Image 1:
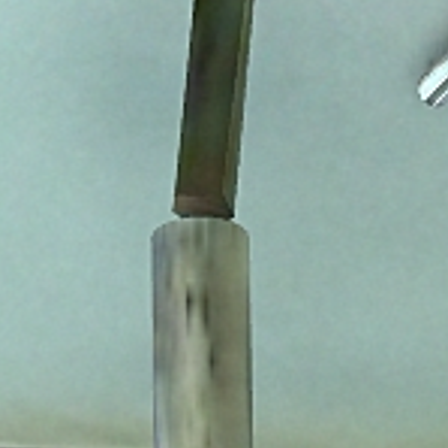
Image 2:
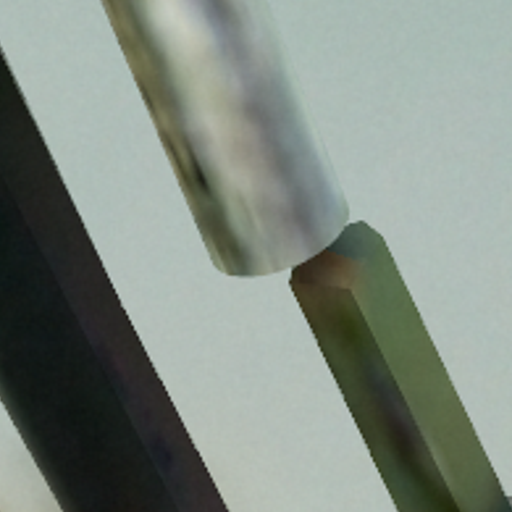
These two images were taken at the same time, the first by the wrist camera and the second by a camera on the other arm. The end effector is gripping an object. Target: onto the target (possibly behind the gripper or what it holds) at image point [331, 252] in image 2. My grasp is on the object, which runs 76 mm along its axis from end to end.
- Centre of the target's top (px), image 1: (203, 214)
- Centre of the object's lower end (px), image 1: (200, 239)
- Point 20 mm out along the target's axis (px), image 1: (194, 358)
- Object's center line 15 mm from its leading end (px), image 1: (202, 356)
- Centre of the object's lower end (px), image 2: (279, 232)
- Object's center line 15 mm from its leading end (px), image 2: (218, 85)
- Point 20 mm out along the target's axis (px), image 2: (246, 76)
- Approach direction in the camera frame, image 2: [0.42, 0.64, 0.64]
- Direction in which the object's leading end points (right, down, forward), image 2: [0.39, 0.74, 0.55]
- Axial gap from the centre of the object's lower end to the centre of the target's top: 5.7 mm
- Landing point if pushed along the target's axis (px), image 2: (303, 281)
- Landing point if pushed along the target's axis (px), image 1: (203, 197)

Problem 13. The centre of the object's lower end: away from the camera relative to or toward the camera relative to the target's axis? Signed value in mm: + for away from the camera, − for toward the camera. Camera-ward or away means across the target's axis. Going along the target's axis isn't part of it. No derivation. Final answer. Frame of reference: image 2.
-2.0

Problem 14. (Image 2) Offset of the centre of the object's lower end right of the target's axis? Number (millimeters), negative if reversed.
-3.2

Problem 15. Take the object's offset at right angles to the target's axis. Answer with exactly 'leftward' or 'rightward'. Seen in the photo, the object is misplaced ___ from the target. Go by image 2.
leftward

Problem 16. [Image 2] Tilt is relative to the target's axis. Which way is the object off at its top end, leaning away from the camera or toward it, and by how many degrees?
Away from the camera, 7°
